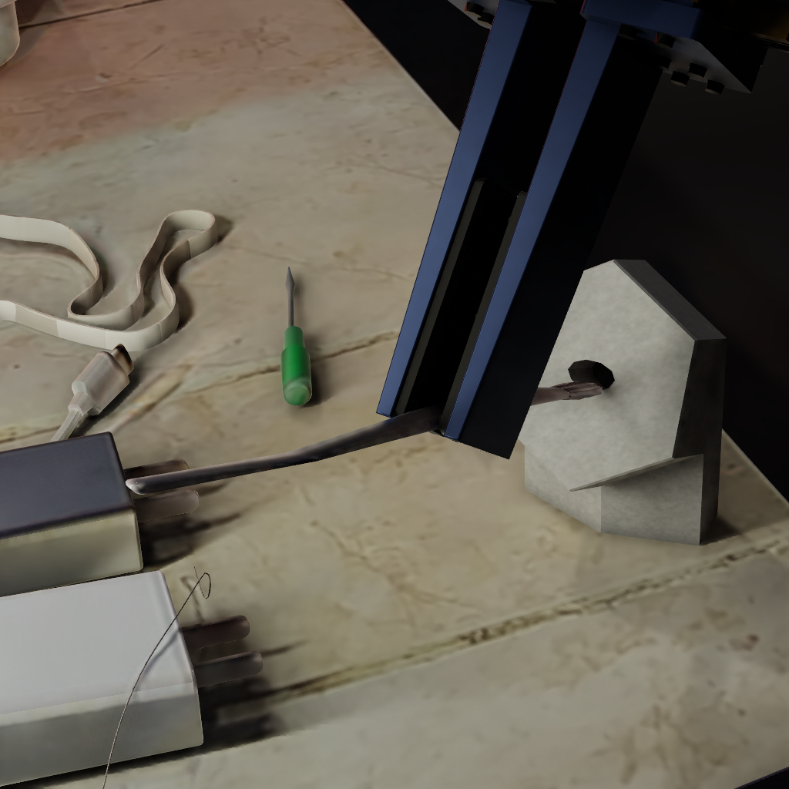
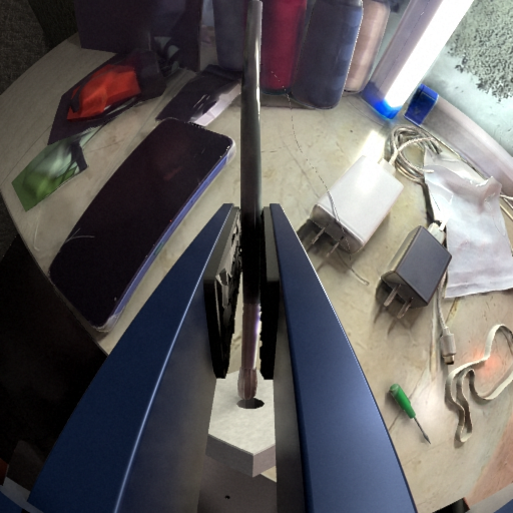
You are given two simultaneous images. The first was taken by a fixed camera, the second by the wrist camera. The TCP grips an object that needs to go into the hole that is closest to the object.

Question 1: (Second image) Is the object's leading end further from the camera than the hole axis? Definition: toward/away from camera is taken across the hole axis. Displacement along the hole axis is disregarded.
yes

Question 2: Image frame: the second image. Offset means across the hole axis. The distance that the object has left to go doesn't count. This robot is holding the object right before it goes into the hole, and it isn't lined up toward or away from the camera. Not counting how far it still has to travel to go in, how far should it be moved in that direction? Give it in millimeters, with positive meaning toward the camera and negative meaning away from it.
+2.1 mm

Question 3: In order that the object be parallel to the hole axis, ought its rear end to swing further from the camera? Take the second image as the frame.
no

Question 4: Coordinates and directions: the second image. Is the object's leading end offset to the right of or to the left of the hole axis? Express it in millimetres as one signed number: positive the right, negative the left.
-1.5

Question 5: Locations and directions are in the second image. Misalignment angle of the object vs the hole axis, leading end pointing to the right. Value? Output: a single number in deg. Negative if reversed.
0

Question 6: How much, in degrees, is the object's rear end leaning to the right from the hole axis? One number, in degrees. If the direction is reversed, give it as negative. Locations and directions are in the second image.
0
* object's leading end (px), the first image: [593, 387]
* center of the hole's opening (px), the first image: [590, 376]
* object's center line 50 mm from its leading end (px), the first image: [490, 409]
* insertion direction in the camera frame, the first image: [0.49, -0.04, 0.87]
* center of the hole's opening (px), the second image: [250, 403]
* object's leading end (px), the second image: [246, 398]
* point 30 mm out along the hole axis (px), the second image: [251, 346]
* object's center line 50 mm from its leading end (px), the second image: [248, 288]
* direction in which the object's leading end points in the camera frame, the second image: [-0.02, 0.99, 0.15]
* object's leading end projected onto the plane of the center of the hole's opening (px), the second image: [246, 399]
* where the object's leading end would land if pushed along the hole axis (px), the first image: [594, 387]

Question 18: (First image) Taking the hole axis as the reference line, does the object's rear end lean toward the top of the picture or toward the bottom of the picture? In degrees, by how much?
down, 3°

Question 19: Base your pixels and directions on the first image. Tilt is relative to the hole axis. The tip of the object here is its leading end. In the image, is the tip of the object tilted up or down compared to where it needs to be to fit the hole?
up
